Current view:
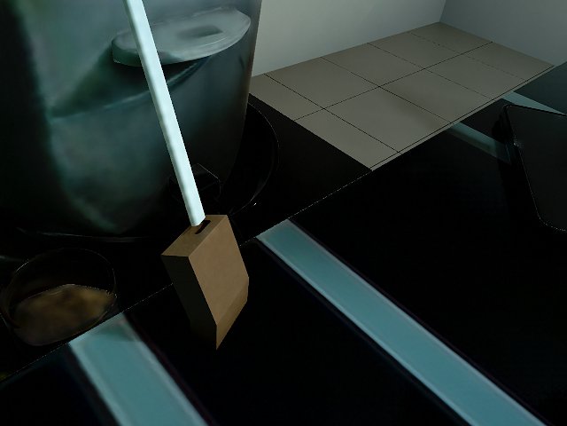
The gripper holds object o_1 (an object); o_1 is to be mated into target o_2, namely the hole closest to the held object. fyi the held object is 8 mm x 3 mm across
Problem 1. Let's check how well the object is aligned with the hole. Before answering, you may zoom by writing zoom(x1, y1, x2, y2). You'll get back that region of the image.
zoom(120, 140, 250, 270)
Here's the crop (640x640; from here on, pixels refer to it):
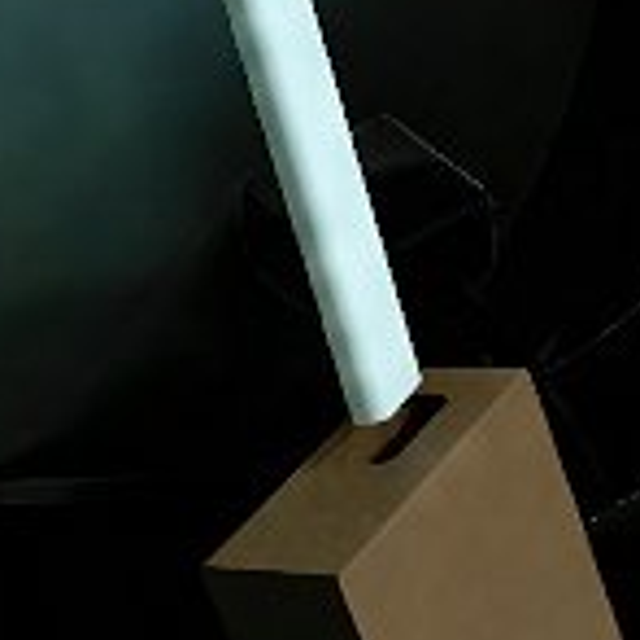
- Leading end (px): (387, 400)
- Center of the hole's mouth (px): (397, 428)
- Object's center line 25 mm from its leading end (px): (291, 77)
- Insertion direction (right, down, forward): [0.23, 0.85, 0.48]
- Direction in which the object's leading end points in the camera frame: [0.20, 0.90, 0.38]
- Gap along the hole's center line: 2.7 mm
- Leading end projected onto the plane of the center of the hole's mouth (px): (399, 430)

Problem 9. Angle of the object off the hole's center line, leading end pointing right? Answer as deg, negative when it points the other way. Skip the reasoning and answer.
-4

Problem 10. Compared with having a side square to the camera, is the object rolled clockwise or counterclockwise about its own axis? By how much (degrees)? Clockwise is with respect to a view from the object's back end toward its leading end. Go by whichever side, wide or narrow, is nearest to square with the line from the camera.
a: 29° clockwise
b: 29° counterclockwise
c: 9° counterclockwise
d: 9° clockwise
a

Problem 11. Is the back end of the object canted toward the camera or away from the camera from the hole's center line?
Away

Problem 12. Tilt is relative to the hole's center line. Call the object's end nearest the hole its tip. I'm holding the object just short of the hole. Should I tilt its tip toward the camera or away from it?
Away from the camera.

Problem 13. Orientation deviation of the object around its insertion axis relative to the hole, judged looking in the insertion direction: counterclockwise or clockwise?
counterclockwise

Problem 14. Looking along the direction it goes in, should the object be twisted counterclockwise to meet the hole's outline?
No.
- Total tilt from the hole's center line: 7°
